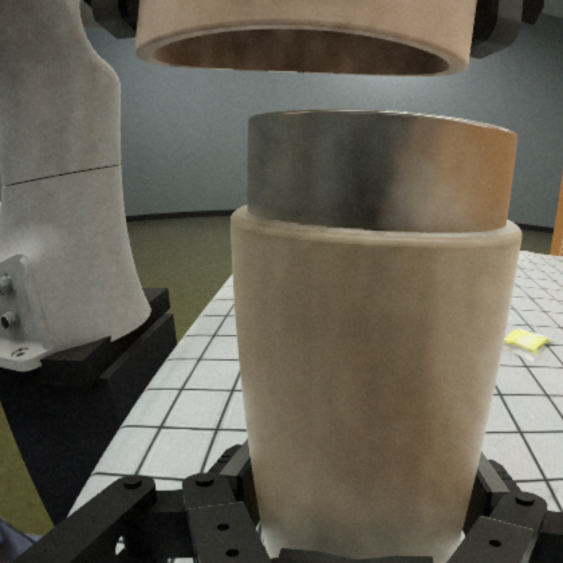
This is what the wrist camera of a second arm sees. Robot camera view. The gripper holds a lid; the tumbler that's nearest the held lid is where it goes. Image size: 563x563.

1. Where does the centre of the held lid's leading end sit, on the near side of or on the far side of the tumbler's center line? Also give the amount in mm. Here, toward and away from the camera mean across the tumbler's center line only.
Can't tell exactly from this view: somewhere between 17 mm to the near side and 5 mm to the near side. I'd look again from closer, or from another side.
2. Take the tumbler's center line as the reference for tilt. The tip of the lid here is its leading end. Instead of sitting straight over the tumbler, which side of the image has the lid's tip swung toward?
Left
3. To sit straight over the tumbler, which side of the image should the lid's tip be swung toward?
Right
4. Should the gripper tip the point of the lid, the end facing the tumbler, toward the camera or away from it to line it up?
Toward the camera
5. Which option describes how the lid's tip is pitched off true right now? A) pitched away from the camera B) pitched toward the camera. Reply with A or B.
A
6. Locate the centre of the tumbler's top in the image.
(383, 120)
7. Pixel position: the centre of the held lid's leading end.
(301, 56)
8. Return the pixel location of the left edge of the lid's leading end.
(147, 63)
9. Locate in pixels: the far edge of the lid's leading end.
(311, 73)
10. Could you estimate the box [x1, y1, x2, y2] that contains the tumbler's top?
[247, 108, 518, 135]
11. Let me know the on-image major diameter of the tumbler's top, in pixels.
271
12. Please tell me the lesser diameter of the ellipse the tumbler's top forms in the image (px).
19
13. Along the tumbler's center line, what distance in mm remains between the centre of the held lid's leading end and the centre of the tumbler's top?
12 mm
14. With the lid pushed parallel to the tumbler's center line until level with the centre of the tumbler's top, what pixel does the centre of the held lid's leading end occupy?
(297, 115)
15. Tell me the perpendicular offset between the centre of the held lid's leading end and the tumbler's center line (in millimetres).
19
